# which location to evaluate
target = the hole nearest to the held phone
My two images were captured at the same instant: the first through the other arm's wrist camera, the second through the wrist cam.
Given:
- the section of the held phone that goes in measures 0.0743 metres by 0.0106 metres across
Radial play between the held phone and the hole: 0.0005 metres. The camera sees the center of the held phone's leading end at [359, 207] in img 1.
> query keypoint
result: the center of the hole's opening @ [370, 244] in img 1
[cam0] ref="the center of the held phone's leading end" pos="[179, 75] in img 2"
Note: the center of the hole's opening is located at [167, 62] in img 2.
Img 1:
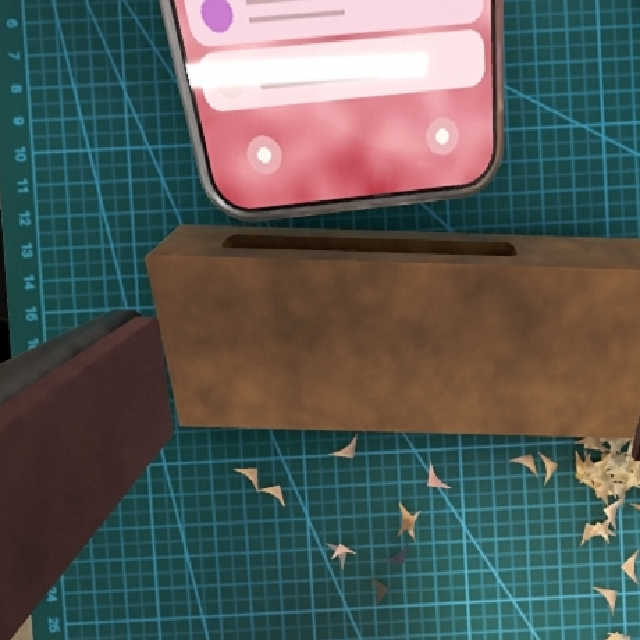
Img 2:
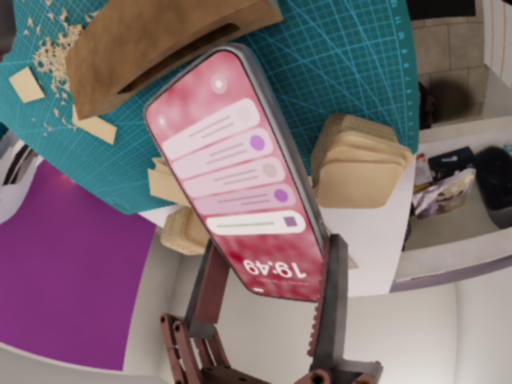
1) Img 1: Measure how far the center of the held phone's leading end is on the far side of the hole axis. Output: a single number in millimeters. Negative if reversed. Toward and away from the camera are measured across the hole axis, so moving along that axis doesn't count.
2.6
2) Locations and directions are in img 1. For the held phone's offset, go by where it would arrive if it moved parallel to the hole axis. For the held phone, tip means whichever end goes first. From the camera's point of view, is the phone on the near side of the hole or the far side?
The far side.
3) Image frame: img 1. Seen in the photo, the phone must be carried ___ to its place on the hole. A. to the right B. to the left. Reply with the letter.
A
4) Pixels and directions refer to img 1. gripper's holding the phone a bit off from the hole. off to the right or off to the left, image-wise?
to the left
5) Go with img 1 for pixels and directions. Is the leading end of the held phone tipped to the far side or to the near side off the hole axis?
Near side
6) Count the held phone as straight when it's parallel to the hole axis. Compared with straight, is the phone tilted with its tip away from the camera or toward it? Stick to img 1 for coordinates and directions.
It's tilted with its tip toward the camera.
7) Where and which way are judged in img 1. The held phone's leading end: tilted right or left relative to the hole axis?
Right
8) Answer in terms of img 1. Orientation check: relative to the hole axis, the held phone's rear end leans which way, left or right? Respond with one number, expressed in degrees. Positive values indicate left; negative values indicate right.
6
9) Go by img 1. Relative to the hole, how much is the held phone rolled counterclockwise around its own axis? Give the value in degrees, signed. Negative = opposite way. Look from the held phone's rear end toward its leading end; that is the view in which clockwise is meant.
10
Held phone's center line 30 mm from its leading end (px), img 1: [343, 71]
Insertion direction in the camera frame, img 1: [-0.03, 0.82, 0.57]
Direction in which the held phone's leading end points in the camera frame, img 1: [0.08, 0.87, 0.49]
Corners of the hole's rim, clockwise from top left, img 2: [115, 94], [230, 21], [243, 28], [130, 92]
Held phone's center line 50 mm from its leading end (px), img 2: [225, 167]
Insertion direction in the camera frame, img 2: [-0.28, -0.90, -0.34]
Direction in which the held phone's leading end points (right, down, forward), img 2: [-0.41, -0.84, -0.36]
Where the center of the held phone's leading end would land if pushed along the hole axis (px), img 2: [175, 59]
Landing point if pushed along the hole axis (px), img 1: [359, 241]
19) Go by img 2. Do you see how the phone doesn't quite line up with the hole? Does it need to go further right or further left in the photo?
It needs to go further left.
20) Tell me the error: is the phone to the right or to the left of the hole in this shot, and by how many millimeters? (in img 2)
To the right, 3.8 millimeters
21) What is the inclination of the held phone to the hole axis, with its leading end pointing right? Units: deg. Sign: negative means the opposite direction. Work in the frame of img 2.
-8
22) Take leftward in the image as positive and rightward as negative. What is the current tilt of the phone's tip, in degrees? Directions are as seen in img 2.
8°
